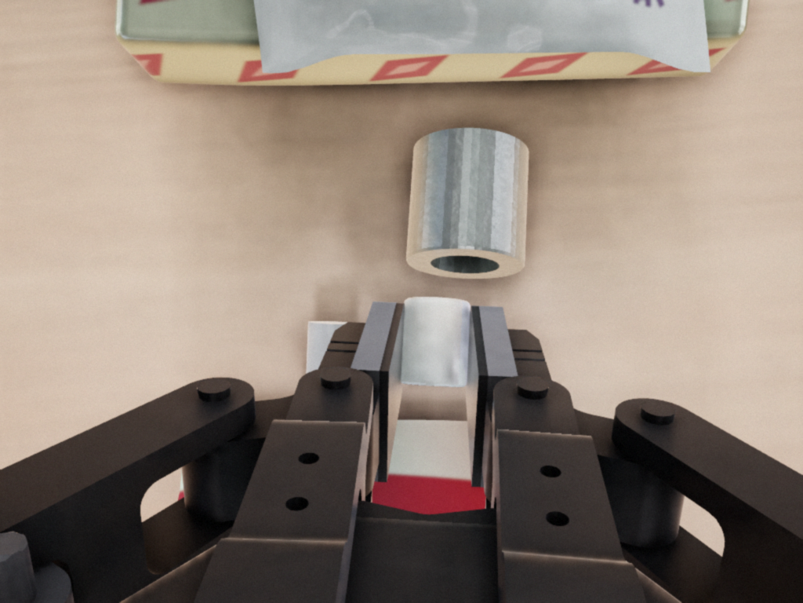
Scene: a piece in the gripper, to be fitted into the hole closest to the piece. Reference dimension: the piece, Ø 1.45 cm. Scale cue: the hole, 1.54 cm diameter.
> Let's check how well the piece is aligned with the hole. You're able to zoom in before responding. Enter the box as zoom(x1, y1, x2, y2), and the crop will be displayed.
zoom(340, 210, 580, 450)
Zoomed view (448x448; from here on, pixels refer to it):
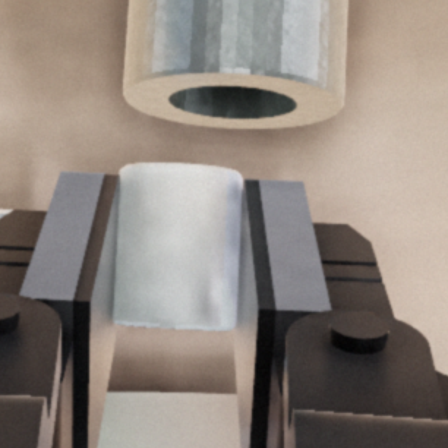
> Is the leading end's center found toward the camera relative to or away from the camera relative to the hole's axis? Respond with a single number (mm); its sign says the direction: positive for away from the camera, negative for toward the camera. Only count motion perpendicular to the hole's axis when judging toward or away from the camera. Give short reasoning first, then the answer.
Leading end at (181, 168), hole at (232, 103)
Gap along the axis ≈ 9.1 mm
Pushed straight in, it lands at (185, 94)
Its miss has a component of 6.4 px toward the camera
Scale that way ≈ 2.14 px/mm
Offset = 6.4 / 2.14 = 3.0 mm
So: -3.0
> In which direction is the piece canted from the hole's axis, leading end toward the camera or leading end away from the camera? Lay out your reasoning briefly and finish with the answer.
Leading end at (181, 168)
10 mm back along its center line: (176, 253)
If it were straight, that would be at (176, 252)
The difference has a component of 1.4 px away from the camera
At about 1.25 px/mm, that's 1.4 / 1.25 = 1.1 mm
Its back end leans asin(1.1 / 10) = 6° that way, so its leading end points toward the camera
So: toward
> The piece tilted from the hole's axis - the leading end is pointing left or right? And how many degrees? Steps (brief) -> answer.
Leading end at (181, 168)
10 mm back along its center line: (176, 253)
If it were straight, that would be at (176, 252)
The difference has a component of 0.7 px right
At about 8.6 px/mm, that's 0.7 / 8.6 = 0.1 mm
Its back end leans asin(0.1 / 10) = 1° that way, so its leading end points left
So: 1° left
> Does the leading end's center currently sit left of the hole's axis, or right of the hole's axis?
left
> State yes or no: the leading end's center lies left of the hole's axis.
yes
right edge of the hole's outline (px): (297, 106)
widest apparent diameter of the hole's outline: 129 px
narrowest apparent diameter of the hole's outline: 33 px
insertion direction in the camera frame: [0.07, -0.98, 0.20]
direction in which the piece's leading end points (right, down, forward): [0.05, -0.99, 0.09]
